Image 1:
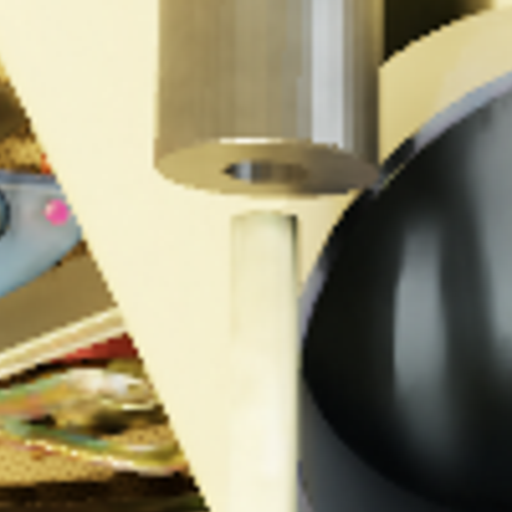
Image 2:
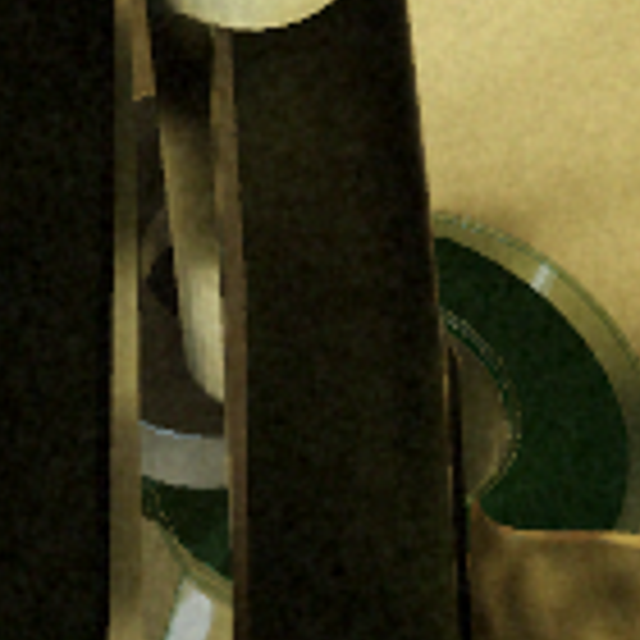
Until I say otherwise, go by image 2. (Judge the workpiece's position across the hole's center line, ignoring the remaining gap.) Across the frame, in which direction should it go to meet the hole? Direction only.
left

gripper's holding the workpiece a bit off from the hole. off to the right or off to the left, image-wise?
to the right

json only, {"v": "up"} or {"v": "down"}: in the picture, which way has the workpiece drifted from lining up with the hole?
{"v": "down"}
